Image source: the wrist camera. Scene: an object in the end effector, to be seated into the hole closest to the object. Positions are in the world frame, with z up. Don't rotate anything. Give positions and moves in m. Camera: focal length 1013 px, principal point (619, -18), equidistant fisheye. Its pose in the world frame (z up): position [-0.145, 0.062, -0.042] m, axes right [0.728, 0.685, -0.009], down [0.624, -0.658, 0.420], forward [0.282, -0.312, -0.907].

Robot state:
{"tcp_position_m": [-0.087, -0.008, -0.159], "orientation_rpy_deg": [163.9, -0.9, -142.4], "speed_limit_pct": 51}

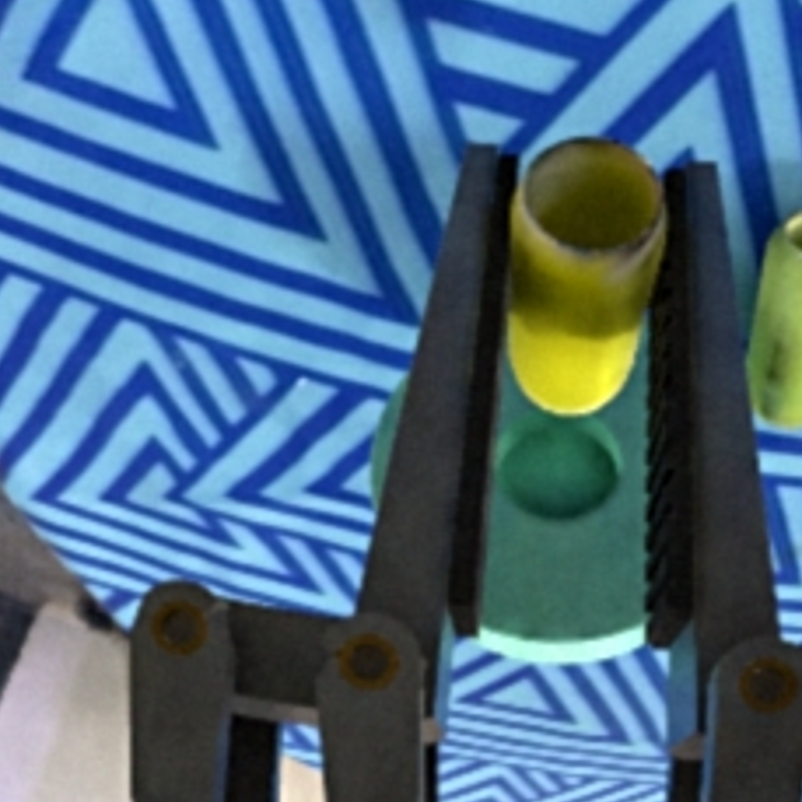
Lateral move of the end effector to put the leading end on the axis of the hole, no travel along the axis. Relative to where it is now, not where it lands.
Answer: [0.000, -0.003, 0.005]
